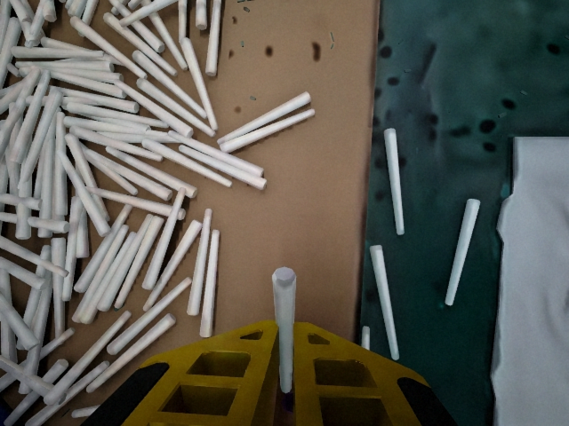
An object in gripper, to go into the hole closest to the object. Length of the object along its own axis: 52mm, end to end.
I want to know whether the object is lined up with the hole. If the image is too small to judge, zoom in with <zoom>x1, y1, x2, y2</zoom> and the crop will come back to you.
<zoom>230, 286, 370, 426</zoom>
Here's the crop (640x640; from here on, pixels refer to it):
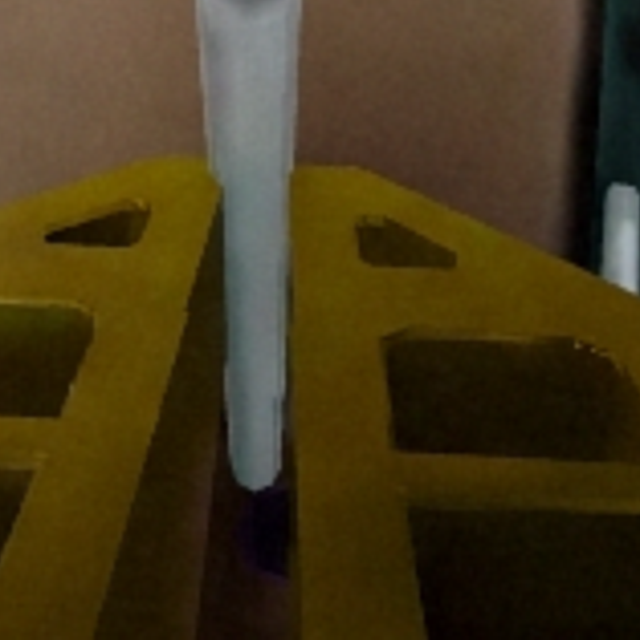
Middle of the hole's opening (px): (285, 532)
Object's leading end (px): (255, 472)
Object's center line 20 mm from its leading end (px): (253, 303)
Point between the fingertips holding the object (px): (253, 224)
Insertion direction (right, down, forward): [0.02, 0.89, 0.46]
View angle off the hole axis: 32°
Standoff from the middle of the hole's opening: 1.0 mm
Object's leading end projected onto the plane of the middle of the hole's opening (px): (255, 481)
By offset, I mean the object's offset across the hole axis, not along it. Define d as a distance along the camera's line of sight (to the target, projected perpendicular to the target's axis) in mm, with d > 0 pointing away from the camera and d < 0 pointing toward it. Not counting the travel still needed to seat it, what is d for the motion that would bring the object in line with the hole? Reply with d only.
-3.8
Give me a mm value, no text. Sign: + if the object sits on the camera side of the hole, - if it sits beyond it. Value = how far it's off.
-3.8
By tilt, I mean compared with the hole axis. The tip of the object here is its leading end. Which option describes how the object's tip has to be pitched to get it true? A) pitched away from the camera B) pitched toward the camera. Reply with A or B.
B
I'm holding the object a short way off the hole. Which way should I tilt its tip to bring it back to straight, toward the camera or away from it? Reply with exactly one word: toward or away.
toward
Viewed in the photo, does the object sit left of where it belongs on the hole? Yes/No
Yes
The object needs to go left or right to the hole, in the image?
Right
